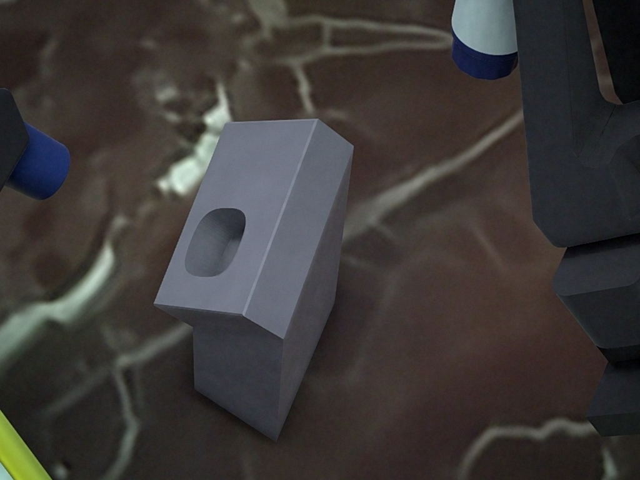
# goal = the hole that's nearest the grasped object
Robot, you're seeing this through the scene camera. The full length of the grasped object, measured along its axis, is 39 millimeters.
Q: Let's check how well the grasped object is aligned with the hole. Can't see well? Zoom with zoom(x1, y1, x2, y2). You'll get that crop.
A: zoom(0, 0, 380, 380)
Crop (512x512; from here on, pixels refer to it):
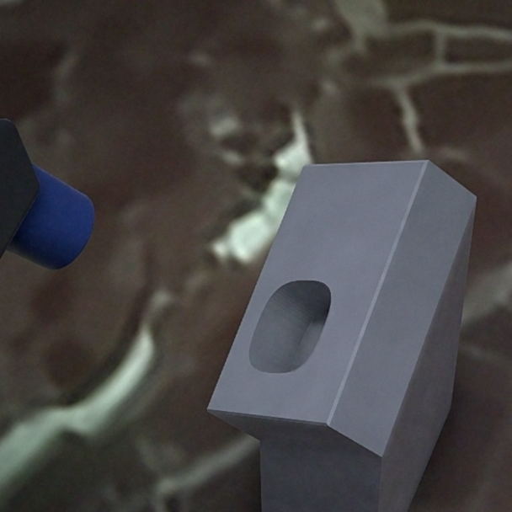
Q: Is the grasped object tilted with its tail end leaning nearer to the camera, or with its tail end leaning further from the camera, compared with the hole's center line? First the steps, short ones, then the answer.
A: Leading end at [65, 231]
10 mm back along its center line: [25, 211]
If it were straight, that would be at [24, 207]
The difference has a component of 2.8 px nearer to the camera
At about 2.56 px/mm, that's 2.8 / 2.56 = 1.1 mm
Its tail end leans asin(1.1 / 10) = 6° that way, so its leading end points further from the camera
Answer: nearer
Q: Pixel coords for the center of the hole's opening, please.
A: [289, 326]
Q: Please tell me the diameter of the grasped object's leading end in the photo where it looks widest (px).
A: 84 px
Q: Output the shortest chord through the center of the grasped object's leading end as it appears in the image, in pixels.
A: 49 px
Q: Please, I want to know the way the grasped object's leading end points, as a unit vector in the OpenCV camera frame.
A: [0.60, 0.34, 0.73]
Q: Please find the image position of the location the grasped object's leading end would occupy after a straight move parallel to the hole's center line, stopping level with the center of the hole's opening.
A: [269, 354]
